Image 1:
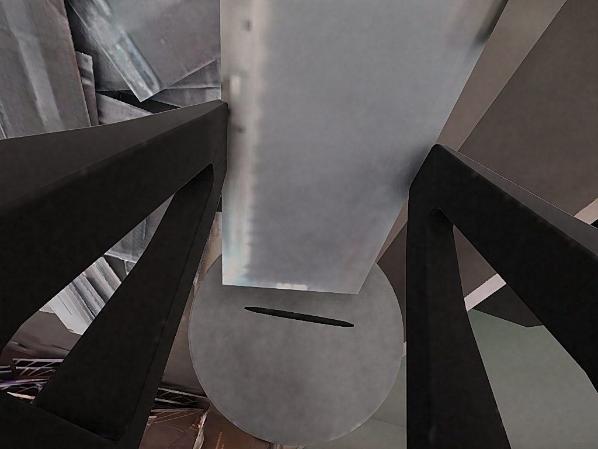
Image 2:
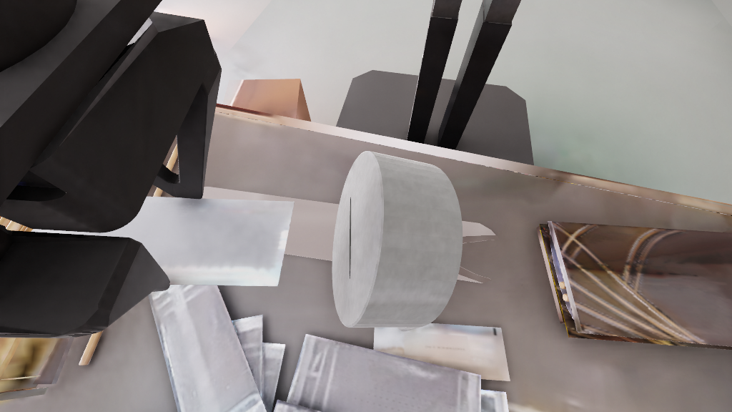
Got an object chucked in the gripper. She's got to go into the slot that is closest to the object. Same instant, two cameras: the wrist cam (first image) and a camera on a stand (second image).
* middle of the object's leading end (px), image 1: [291, 288]
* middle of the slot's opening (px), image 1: [299, 316]
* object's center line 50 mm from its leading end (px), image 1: [321, 173]
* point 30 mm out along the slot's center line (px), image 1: [308, 295]
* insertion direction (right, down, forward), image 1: [-0.10, 0.50, 0.86]
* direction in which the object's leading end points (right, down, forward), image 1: [-0.16, 0.70, 0.70]
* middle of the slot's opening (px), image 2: [350, 234]
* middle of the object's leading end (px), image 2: [287, 239]
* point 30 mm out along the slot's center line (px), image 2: [295, 228]
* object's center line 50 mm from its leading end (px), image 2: [186, 236]
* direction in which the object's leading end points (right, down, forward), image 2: [1.00, 0.03, 0.05]
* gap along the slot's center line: 33.6 mm
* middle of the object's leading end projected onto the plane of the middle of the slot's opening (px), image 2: [350, 245]
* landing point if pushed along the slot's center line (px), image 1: [285, 313]
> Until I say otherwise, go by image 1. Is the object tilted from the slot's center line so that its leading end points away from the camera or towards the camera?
towards
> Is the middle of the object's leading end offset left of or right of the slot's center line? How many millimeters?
left, 6.3 mm
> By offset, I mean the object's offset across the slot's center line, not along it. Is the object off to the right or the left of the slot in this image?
The left
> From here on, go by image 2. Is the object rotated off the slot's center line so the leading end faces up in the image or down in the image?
up
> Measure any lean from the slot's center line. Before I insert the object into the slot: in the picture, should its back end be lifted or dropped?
Lifted
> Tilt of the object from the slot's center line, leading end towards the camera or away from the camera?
towards
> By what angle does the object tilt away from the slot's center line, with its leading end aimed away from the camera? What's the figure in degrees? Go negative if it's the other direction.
-15
